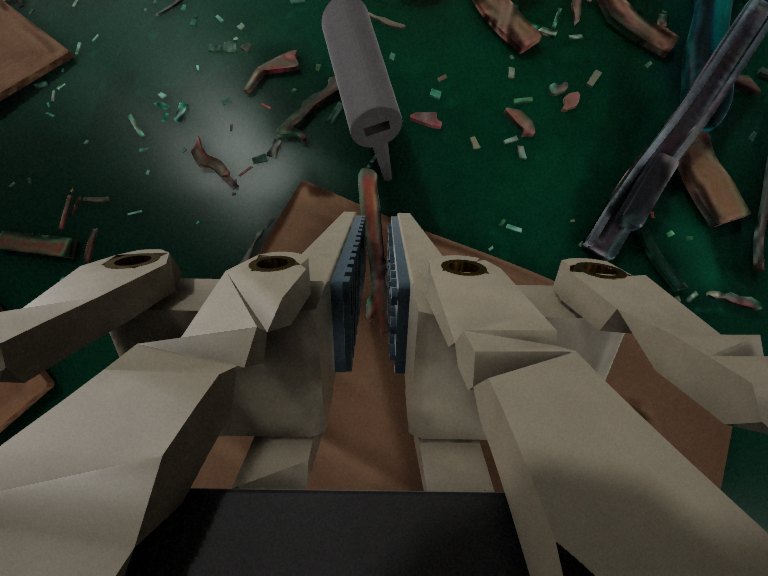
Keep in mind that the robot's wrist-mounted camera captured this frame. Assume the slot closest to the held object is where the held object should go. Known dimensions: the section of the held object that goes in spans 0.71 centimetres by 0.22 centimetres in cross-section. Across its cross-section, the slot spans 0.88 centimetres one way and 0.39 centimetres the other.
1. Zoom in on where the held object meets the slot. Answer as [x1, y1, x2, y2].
[260, 70, 430, 240]
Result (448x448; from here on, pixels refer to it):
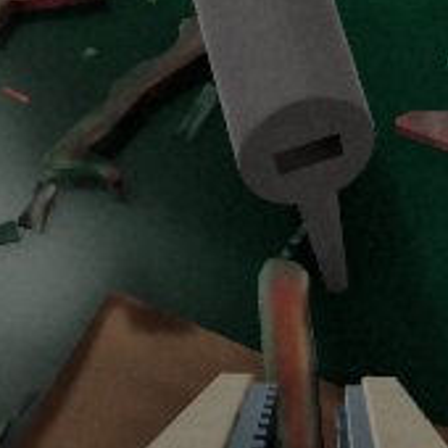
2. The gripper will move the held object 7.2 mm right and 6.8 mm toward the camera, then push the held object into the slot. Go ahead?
No. Swing the held object's back end 9° right and 10° toward the camera, pivoting on its leading end. Then make that move, and slide it straight in.
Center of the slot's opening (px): (307, 155)
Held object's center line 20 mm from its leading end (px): (295, 407)
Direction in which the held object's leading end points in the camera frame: [-0.11, -0.99, 0.05]
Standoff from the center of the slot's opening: 8.3 mm
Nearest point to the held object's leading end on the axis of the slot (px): (324, 210)
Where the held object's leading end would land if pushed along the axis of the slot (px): (265, 206)
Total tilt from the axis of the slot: 13°
